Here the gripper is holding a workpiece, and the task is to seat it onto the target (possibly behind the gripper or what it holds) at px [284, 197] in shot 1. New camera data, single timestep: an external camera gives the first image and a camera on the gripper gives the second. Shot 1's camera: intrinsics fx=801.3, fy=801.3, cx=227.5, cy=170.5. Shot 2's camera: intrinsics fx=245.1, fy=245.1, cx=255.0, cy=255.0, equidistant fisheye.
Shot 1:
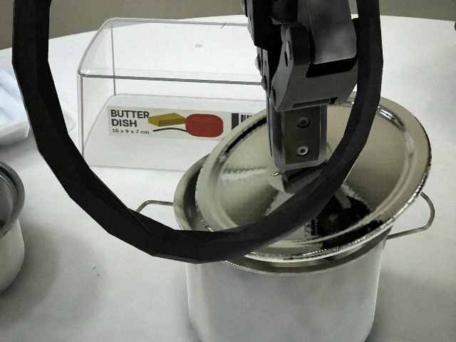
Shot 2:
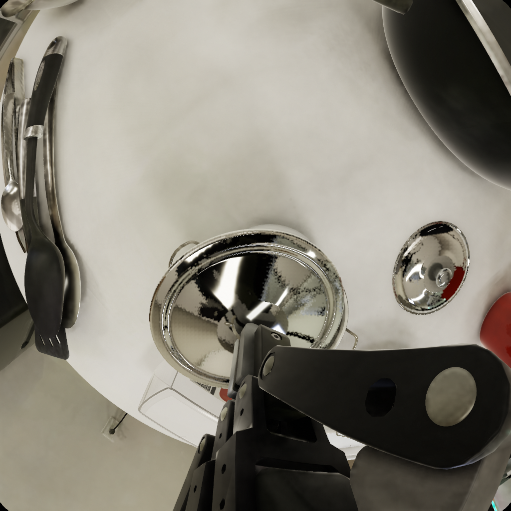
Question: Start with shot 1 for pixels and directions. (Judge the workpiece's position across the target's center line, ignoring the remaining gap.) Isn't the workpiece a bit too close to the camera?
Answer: Yes

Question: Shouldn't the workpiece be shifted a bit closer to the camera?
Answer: No

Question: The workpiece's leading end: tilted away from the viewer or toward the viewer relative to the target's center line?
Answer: away

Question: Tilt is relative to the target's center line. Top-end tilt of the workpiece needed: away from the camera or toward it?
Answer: The top end needs tilting 7° away from the camera.

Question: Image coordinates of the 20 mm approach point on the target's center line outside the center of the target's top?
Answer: (285, 159)

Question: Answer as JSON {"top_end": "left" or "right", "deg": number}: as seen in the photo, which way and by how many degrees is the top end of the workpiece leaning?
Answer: {"top_end": "left", "deg": 16}

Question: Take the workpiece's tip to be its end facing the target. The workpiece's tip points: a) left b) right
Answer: b

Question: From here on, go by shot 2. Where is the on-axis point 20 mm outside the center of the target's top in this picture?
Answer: (263, 344)

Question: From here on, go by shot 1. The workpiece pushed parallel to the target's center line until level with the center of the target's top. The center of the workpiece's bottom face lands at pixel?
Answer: (307, 202)

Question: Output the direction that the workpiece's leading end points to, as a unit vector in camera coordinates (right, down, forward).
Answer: [0.30, 0.72, 0.63]

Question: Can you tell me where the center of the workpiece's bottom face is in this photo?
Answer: (309, 170)

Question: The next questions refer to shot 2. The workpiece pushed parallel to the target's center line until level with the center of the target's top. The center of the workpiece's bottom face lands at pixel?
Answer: (255, 309)

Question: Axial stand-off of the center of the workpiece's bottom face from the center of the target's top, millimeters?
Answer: 17 mm

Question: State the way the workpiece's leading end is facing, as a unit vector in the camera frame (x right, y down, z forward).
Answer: [-0.19, -0.39, 0.90]

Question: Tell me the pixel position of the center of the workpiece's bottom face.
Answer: (252, 326)

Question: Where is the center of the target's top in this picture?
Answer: (265, 322)
